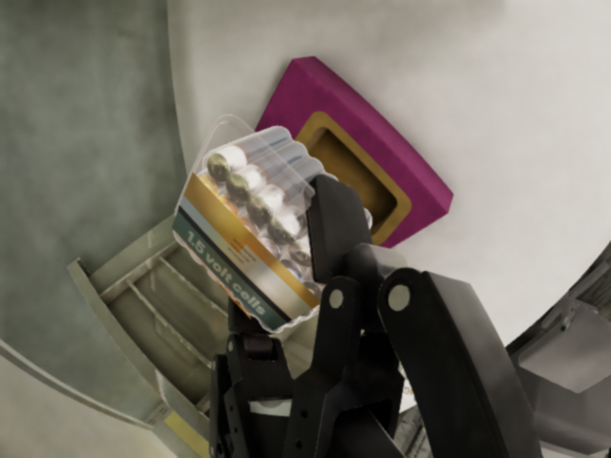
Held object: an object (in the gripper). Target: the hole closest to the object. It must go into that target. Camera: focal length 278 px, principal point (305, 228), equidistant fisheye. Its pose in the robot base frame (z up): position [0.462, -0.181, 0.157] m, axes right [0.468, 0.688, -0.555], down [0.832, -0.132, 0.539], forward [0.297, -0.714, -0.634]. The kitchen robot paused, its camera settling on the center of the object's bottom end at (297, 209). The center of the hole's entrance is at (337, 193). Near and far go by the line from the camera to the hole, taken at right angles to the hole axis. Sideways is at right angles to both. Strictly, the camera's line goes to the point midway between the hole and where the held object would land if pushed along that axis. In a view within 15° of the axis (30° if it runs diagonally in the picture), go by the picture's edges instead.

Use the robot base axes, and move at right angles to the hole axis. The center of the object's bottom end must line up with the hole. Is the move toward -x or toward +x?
+x
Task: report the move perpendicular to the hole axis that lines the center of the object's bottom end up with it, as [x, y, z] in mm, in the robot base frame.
[13.1, -12.5, 0.0]
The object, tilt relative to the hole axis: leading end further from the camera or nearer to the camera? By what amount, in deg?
11° further
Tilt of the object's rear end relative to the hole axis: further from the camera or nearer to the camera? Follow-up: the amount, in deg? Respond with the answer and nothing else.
11° nearer
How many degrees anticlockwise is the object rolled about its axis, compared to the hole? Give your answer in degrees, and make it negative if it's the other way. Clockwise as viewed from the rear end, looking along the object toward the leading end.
-1
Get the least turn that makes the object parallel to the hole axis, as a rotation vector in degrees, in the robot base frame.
[11, 2, 0]
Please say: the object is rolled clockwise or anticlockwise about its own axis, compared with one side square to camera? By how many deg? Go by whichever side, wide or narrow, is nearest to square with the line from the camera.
2° anticlockwise
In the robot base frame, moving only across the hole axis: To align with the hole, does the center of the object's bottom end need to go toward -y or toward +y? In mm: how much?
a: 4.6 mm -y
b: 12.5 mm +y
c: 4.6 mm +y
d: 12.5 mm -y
d
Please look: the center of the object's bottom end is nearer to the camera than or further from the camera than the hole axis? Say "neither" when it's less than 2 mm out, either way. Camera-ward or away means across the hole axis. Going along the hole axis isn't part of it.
Nearer
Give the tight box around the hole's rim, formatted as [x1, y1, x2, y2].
[283, 127, 396, 248]
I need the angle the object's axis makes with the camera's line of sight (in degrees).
39
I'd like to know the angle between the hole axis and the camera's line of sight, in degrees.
41
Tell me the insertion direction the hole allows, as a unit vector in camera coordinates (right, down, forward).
[0.55, -0.54, 0.63]
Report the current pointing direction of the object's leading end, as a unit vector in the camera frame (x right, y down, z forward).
[0.43, -0.48, 0.76]
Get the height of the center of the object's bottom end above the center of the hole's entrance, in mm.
47.4
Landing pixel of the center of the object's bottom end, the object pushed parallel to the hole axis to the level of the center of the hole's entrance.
(343, 170)
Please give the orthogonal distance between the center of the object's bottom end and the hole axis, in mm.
18.1
